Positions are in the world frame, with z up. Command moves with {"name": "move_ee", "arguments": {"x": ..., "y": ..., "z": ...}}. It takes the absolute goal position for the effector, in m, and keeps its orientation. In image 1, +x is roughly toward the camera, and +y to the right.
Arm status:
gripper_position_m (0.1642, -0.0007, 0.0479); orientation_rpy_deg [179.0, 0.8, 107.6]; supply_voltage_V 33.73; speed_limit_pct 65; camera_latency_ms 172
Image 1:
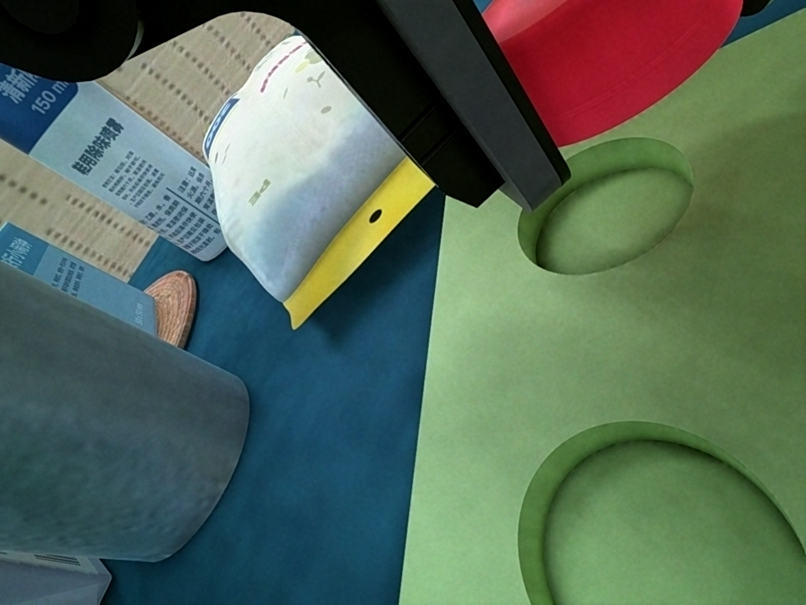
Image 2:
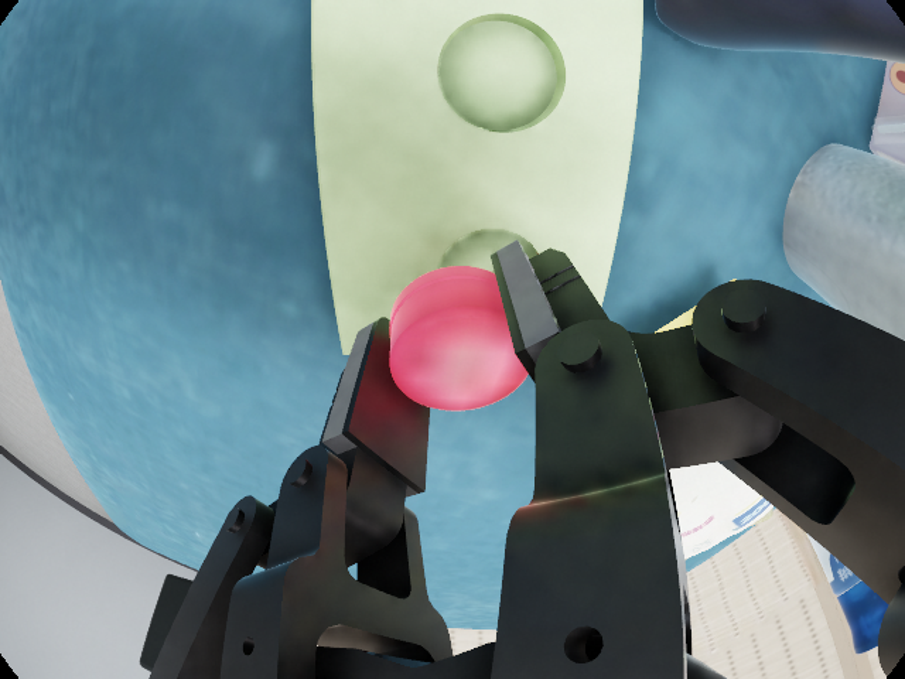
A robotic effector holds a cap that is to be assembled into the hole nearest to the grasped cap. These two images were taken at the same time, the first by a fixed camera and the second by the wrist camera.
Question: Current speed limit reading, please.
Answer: 65%
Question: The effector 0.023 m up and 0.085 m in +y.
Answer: {"name": "move_ee", "arguments": {"x": 0.1642, "y": 0.0843, "z": 0.0709}}
